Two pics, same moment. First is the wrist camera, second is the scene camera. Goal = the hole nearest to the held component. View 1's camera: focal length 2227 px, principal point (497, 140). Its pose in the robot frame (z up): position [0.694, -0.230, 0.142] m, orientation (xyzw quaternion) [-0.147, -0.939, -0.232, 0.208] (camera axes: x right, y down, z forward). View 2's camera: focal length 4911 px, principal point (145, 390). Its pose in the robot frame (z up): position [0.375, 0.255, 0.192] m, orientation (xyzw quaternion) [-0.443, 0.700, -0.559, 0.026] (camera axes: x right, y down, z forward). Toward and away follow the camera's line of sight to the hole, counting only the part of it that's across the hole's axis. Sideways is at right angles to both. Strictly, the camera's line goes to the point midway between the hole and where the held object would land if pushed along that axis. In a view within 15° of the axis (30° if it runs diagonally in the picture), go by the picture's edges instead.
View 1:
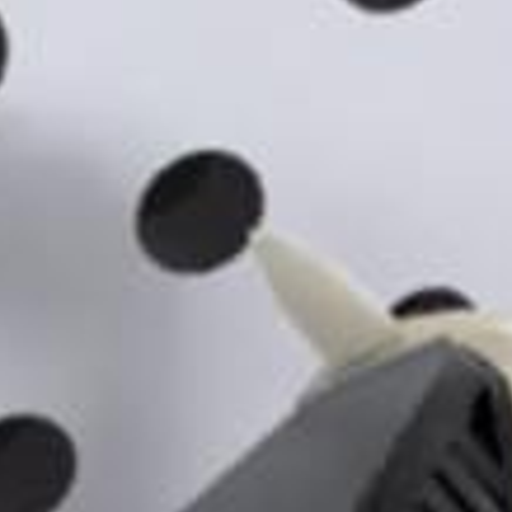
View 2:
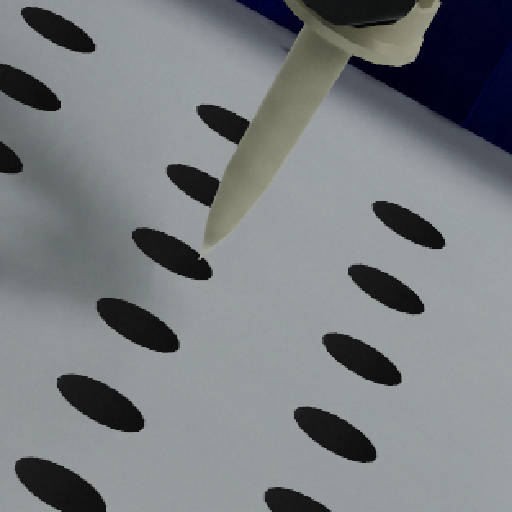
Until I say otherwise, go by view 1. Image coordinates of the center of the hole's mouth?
(200, 212)

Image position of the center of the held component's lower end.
(247, 228)

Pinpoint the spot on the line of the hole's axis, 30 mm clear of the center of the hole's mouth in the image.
(365, 400)

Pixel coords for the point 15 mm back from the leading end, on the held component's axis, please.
(335, 319)

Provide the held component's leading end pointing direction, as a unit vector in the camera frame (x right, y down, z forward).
[-0.47, -0.37, 0.80]

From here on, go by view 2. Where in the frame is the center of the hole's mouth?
(137, 325)

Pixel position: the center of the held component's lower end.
(198, 260)

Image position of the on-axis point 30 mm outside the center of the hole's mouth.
(268, 94)

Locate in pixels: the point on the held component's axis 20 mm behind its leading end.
(287, 108)

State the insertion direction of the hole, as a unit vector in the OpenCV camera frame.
[-0.46, 0.81, 0.37]

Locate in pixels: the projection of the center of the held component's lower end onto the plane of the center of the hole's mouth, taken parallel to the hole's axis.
(159, 330)

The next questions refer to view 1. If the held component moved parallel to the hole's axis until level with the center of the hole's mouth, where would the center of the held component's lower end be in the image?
(201, 177)

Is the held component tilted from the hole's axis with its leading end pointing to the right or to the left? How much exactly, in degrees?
0.8° left

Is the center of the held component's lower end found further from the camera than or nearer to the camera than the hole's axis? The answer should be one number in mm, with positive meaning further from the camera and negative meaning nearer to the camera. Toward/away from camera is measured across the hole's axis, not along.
-2.2

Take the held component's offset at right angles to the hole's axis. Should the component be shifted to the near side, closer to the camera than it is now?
No

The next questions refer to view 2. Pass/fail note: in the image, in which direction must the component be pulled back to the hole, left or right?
Left

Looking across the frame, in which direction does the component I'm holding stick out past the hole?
To the right.
